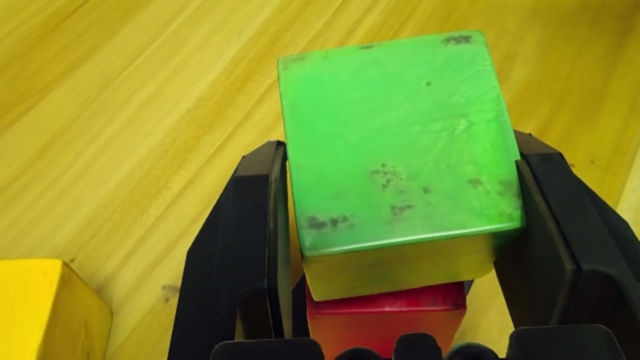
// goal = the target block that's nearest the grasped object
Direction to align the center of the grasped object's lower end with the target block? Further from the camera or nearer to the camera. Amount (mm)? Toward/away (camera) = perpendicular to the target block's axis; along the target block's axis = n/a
Nearer, 0.4 mm
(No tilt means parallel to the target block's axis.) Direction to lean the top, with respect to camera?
Away from the camera.
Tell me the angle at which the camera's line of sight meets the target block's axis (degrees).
28 degrees
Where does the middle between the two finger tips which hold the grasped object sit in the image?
(389, 137)
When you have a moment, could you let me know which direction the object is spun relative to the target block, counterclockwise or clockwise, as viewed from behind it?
Counterclockwise
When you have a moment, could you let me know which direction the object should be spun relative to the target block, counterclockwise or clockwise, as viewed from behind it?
Clockwise
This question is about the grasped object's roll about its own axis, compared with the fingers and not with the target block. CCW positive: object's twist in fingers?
+6°
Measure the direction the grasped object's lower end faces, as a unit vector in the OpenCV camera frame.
[0.04, 0.39, 0.92]
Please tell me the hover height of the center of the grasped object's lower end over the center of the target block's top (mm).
14.5 mm
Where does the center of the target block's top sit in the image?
(380, 238)
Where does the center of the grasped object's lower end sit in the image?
(385, 208)
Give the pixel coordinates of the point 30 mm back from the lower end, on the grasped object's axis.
(394, 154)
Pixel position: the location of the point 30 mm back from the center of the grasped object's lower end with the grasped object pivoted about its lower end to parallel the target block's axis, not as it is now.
(393, 128)
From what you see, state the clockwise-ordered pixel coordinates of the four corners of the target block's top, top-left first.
(304, 178), (445, 172), (469, 308), (305, 314)
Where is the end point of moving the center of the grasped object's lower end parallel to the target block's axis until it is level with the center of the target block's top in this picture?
(382, 237)
